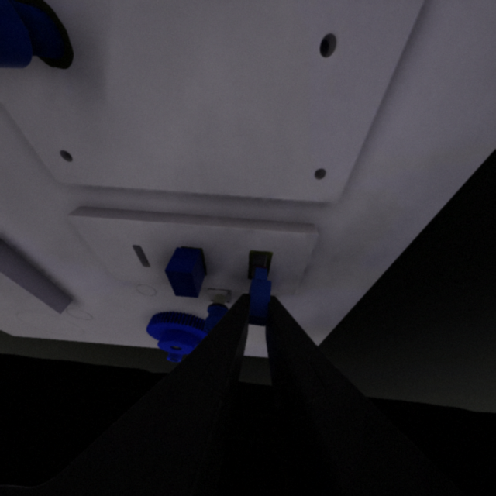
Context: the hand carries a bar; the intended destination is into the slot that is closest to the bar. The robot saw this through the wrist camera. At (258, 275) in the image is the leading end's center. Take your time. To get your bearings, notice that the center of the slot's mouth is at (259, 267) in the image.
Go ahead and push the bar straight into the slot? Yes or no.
No. Turn the bar 5° counterclockwise, as seen from its back end. Shift the bar 7.2 mm toward the camera. Then guide it straight in.
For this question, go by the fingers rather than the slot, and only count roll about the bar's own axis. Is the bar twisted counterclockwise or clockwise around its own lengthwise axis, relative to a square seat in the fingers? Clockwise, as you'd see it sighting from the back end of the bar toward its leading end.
Clockwise
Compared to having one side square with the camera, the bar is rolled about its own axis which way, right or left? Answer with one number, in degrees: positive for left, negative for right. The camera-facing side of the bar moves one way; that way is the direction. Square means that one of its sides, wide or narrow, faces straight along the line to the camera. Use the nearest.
-9
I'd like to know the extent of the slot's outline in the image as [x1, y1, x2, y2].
[251, 254, 268, 278]
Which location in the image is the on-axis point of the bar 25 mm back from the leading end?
(257, 318)
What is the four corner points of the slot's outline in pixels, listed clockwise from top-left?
(253, 254), (268, 255), (263, 278), (251, 277)
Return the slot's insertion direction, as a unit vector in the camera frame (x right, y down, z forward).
[0.06, -0.68, 0.73]
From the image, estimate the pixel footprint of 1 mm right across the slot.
1.8
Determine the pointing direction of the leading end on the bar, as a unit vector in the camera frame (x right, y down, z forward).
[0.07, -0.69, 0.72]
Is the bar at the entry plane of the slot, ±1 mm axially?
Yes
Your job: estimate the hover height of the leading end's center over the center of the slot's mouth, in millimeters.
0.5 mm
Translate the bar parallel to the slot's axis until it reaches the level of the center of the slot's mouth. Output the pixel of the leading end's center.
(258, 275)
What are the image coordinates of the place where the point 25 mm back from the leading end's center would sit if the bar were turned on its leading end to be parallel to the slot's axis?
(257, 318)
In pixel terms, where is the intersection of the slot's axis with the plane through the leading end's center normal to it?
(259, 267)
